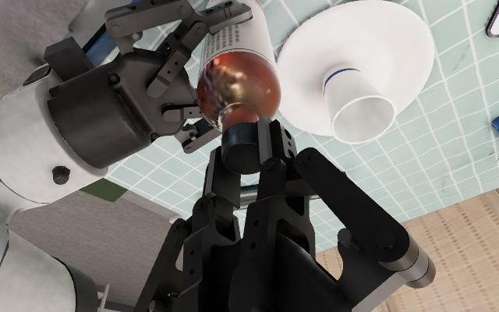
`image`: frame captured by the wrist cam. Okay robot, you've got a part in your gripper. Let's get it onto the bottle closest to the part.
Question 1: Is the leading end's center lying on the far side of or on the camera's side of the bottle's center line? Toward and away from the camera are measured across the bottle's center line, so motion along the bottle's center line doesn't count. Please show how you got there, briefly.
Leading end at [245, 140], bottle at [241, 136]
Gap along the axis ≈ 6.5 mm
Pushed straight on, it lands at [245, 133]
Its miss has a component of 3.4 px towards the camera
Scale that way ≈ 1.13 px/mm
Offset = 3.4 / 1.13 = 3.0 mm
Answer: camera's side
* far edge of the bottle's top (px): [242, 150]
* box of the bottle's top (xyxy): [222, 122, 260, 150]
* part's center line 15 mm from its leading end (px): [247, 158]
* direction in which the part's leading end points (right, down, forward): [-0.07, -0.74, 0.67]
